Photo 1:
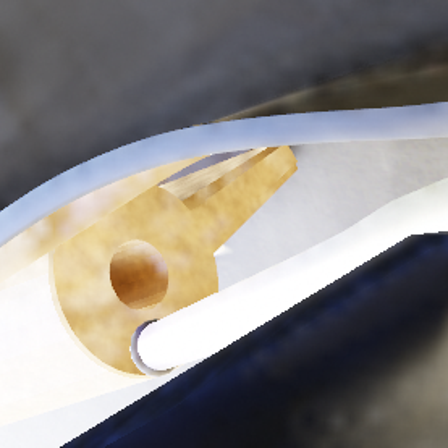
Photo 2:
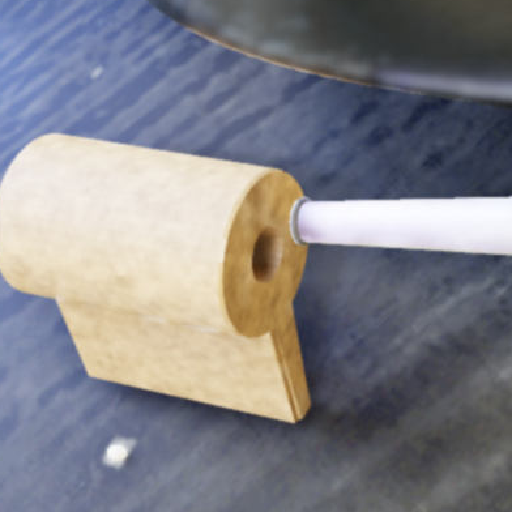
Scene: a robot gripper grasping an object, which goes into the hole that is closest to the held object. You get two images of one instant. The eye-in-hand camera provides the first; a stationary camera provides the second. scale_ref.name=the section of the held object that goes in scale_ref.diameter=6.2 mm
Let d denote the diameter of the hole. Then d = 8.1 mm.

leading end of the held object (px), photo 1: [154, 348]
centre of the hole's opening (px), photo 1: [139, 275]
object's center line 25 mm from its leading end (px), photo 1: [292, 294]
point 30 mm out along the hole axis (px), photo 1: [325, 209]
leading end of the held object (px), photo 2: [300, 221]
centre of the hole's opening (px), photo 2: [267, 254]
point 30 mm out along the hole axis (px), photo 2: [472, 292]
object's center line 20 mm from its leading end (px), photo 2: [447, 224]
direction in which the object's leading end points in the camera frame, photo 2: [-0.93, 0.01, 0.37]
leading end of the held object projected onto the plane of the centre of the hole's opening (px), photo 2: [232, 209]
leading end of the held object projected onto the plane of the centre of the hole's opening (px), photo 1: [94, 368]
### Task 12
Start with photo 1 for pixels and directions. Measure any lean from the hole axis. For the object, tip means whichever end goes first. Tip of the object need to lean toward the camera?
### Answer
Yes
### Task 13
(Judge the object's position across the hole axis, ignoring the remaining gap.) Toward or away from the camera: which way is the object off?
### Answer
Toward the camera
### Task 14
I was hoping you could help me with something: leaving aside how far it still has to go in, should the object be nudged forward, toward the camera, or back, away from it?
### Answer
back
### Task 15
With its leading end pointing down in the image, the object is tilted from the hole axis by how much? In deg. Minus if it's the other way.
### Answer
+2
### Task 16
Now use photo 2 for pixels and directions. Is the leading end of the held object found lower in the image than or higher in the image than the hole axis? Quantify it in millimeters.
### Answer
higher, 5 mm
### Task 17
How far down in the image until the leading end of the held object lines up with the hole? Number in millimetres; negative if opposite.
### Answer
+5
